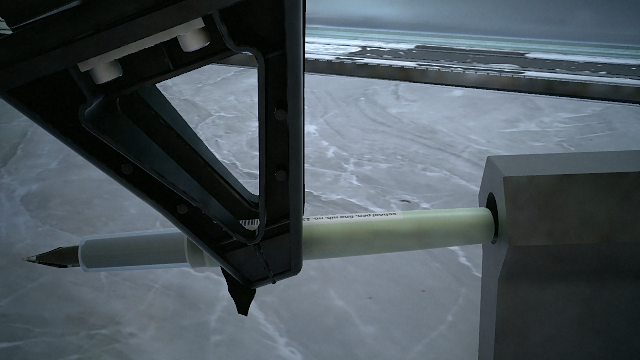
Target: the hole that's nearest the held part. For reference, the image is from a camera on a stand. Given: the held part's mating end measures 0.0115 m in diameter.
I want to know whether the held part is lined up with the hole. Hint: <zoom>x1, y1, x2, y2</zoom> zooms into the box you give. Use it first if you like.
<zoom>290, 110, 510, 330</zoom>
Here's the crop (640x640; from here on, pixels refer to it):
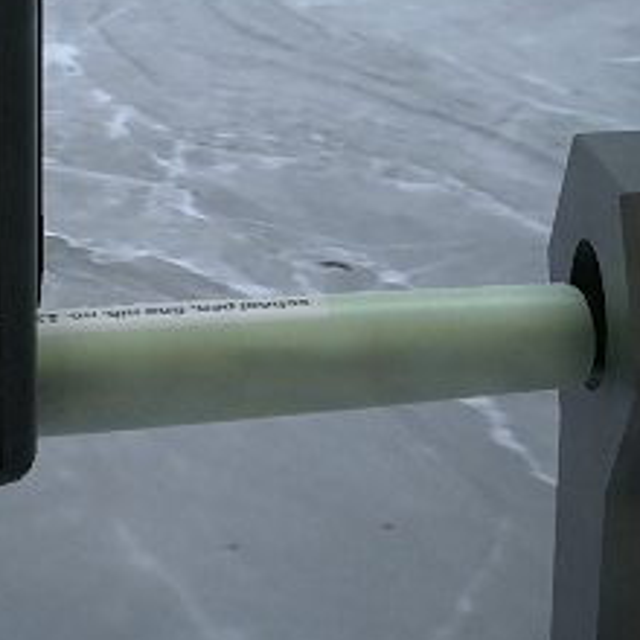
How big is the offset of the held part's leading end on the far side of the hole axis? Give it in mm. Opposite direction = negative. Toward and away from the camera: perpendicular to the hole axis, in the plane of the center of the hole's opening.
-1.2
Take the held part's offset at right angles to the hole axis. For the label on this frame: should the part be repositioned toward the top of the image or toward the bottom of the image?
Top
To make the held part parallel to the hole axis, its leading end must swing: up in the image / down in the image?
down
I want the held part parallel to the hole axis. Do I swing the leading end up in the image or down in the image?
down
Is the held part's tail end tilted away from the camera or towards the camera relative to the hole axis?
towards
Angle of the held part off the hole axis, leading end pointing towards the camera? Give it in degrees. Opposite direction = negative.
-2
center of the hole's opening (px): (587, 315)
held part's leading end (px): (585, 333)
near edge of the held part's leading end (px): (600, 333)
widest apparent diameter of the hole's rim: 153 px
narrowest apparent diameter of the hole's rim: 36 px
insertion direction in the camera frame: [1.00, -0.04, -0.03]
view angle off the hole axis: 77°
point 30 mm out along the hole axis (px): (266, 326)
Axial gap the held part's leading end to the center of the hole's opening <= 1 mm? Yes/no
yes
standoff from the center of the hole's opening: 0.5 mm
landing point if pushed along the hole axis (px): (591, 333)
